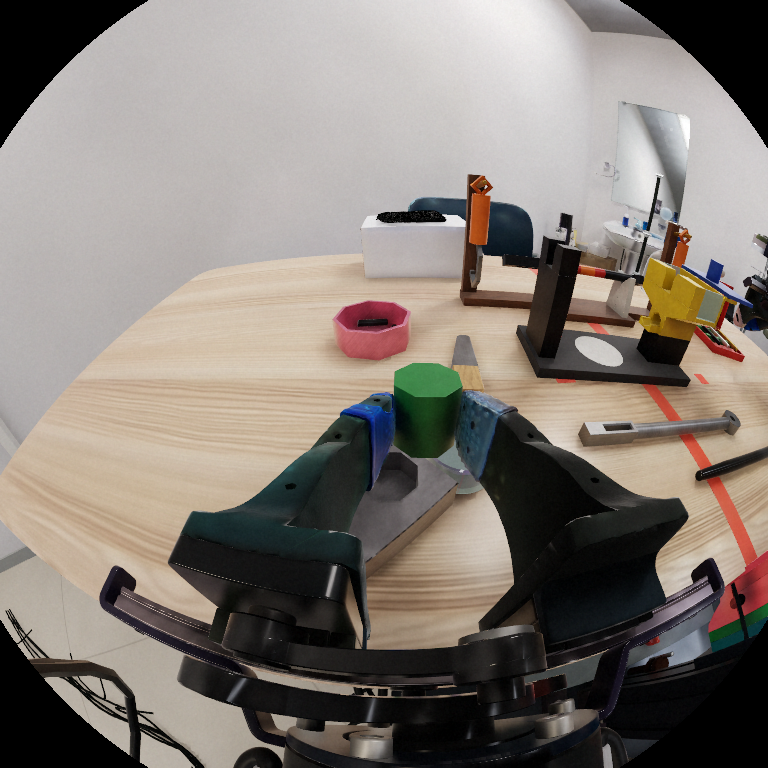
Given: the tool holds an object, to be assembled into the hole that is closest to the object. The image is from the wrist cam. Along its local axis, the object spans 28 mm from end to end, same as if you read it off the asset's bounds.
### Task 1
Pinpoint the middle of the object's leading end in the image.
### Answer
[423, 437]
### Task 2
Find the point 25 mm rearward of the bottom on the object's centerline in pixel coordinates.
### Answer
[427, 385]
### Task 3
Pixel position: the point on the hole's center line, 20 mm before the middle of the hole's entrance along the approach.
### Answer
[387, 448]
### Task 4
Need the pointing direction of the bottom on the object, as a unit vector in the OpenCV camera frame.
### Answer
[0.01, 0.85, 0.52]
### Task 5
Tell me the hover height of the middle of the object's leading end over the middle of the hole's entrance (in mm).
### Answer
30 mm
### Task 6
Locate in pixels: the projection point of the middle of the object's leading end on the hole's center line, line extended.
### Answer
[386, 433]
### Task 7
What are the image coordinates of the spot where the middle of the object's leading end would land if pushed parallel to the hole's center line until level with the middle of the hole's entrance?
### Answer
[419, 478]
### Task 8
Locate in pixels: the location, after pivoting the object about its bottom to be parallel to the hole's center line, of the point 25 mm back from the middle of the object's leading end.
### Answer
[427, 390]
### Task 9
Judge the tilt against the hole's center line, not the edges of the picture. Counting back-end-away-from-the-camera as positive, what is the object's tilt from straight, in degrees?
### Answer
7 degrees
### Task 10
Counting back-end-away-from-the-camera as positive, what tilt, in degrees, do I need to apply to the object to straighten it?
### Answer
-7 degrees
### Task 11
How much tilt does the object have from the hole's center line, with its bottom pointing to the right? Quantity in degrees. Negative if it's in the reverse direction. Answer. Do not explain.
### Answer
0
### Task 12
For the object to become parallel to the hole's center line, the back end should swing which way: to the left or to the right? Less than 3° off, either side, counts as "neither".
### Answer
neither
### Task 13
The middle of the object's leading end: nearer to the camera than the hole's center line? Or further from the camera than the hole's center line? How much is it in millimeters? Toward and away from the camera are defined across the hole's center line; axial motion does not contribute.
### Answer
nearer, 2 mm
